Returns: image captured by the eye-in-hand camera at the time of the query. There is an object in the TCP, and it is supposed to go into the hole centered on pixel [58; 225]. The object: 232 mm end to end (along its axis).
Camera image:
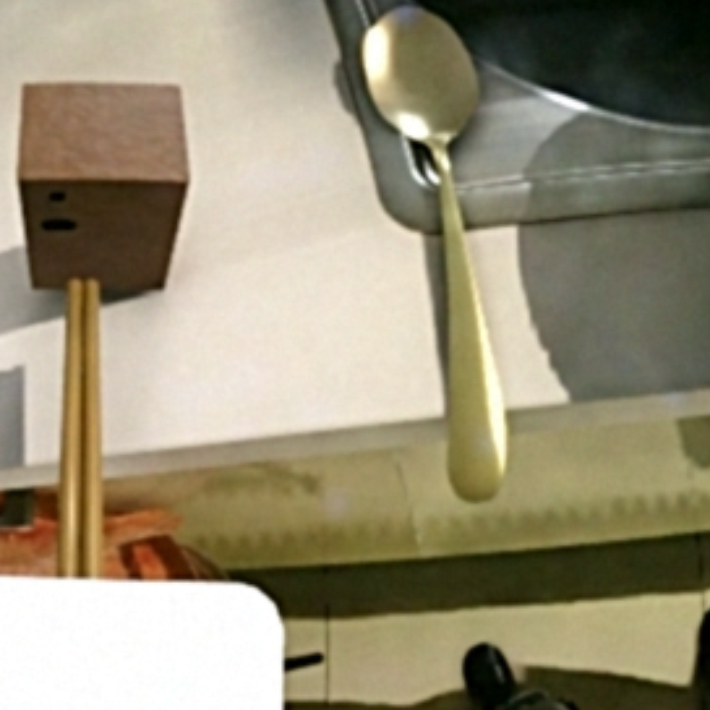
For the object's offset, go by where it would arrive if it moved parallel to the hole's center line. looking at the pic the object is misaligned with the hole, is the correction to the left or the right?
to the left
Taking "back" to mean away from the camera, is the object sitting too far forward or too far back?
too far back
